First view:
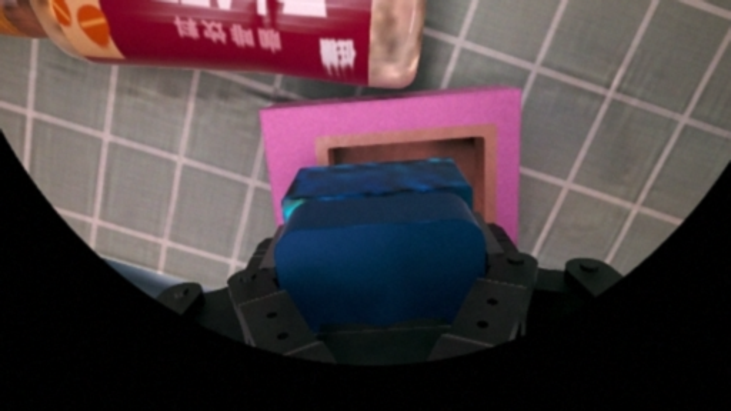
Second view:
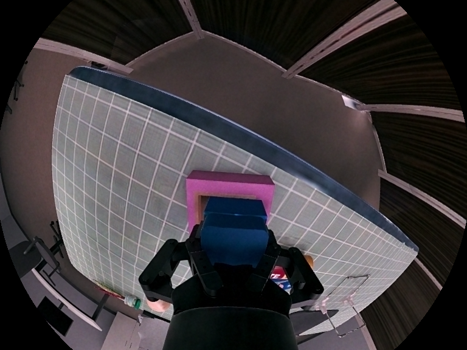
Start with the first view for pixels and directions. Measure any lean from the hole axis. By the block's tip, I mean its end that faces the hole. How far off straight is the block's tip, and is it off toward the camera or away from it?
2.8°, toward the camera
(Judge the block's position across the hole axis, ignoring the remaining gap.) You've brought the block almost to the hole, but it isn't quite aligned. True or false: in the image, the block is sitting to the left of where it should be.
True
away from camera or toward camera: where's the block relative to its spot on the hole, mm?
away from camera, 3.9 mm
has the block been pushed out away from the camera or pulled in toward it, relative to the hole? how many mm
pushed out away from the camera, 3.9 mm
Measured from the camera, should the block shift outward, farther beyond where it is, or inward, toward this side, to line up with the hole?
Inward
